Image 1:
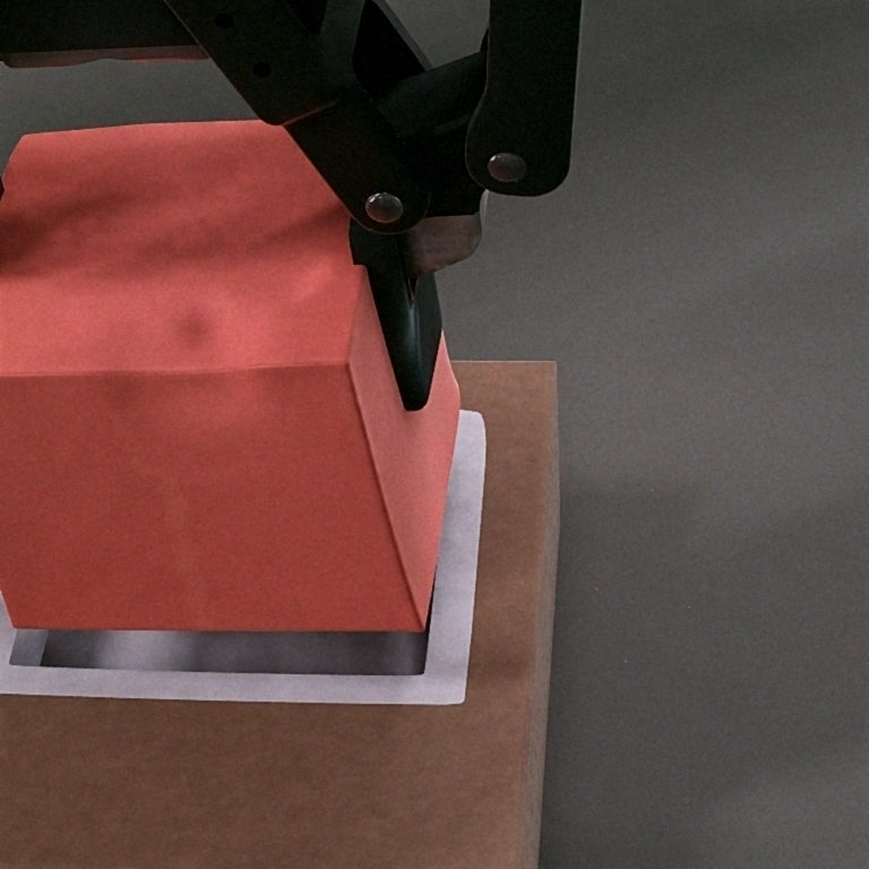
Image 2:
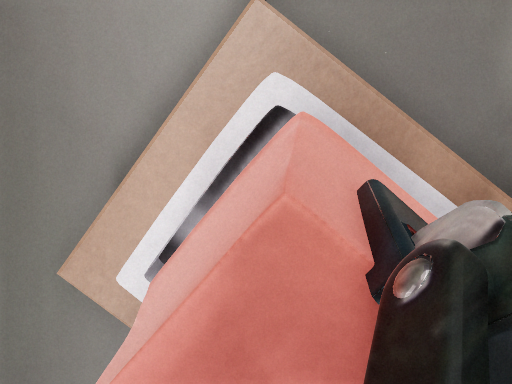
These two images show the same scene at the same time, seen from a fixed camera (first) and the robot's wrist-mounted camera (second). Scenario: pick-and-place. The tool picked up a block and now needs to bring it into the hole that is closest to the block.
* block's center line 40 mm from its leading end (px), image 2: (304, 368)
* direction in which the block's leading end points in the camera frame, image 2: [0.11, -0.29, 0.95]
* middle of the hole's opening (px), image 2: (290, 257)
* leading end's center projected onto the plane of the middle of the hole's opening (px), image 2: (307, 257)
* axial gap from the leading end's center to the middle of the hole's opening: 11.7 mm
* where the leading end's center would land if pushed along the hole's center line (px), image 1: (255, 557)
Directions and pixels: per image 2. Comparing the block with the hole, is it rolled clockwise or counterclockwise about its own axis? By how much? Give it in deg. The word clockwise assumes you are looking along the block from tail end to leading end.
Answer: clockwise, 3 degrees
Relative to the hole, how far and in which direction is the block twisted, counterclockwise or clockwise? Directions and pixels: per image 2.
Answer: It's twisted 3° clockwise.
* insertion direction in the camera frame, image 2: [0.10, -0.22, 0.97]
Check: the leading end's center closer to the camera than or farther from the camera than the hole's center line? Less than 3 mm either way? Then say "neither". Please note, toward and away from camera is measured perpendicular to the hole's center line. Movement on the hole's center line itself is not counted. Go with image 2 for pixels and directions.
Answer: neither
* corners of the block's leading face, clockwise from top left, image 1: (93, 386), (468, 379), (425, 636), (10, 637)
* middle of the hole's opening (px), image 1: (239, 542)
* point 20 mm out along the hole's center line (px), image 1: (228, 449)
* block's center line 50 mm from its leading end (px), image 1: (194, 256)
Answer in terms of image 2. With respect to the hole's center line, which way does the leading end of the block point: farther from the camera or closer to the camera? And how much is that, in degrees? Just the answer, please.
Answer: closer, 5 degrees
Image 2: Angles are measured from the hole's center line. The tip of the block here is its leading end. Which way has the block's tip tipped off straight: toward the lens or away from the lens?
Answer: Toward the lens, by 5°.
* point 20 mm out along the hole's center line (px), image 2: (288, 285)
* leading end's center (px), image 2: (307, 272)
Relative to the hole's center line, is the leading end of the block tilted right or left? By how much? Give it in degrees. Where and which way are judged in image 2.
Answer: right, 1 degree
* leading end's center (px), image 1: (249, 503)
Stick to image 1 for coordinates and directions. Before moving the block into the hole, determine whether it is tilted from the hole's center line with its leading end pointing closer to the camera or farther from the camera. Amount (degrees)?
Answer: farther, 1 degree
